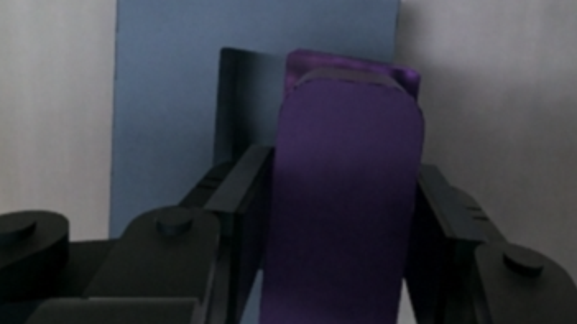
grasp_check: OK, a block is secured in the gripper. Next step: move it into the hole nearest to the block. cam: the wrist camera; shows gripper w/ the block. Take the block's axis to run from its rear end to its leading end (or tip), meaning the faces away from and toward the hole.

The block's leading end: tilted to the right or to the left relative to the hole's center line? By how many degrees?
1° left
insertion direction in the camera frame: [0.05, -0.13, 0.99]
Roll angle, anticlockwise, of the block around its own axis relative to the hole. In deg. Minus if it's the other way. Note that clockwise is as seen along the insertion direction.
0
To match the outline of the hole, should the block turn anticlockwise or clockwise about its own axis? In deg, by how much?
0°
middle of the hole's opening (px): (267, 166)
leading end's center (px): (338, 169)
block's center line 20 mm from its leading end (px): (338, 199)
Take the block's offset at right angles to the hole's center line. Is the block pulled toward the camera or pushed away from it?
pulled
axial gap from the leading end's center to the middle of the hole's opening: 0.0014 m
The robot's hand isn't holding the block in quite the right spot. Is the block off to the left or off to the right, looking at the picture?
It's off to the right.
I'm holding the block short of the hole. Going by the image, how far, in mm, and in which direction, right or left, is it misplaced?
19.8 mm, right
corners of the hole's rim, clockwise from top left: (220, 46), (335, 59), (311, 278), (205, 264)
